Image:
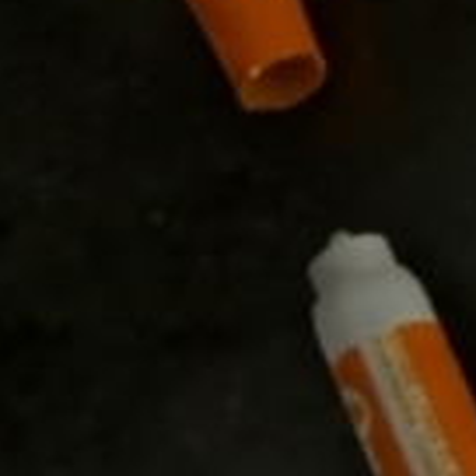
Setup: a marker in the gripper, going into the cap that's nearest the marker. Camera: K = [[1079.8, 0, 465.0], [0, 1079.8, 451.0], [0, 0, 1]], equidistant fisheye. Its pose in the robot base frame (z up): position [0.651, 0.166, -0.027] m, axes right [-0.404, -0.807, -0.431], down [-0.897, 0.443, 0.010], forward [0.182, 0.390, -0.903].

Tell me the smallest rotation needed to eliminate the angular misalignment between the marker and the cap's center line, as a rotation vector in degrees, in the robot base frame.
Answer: [0, 0, 0]

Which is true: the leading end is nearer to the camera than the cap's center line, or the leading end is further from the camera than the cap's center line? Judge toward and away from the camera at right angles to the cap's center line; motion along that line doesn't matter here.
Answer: Nearer

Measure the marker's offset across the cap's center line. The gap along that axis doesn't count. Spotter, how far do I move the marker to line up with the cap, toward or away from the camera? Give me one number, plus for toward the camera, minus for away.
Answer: -1.9 mm

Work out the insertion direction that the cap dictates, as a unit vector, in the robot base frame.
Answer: [1.00, 0.00, 0.00]

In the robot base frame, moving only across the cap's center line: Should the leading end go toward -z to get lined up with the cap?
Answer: Yes

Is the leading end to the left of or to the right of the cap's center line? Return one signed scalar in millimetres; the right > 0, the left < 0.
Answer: -1.6

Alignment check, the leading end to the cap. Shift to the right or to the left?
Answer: Right

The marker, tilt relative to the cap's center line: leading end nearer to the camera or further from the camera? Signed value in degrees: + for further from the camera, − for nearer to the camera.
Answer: 0

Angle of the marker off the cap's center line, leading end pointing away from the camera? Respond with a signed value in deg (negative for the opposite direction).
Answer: 0

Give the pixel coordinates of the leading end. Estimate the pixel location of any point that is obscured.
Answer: (337, 233)

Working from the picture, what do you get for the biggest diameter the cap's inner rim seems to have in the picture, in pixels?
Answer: 84

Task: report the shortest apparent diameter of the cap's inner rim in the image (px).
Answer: 43

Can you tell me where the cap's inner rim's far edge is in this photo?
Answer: (291, 102)

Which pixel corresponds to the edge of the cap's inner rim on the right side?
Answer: (321, 66)

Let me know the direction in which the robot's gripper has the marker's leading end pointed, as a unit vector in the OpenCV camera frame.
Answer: [-0.40, -0.90, 0.19]

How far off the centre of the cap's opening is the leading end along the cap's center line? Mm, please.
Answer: 29.4 mm

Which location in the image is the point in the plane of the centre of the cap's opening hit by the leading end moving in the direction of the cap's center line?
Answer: (270, 81)
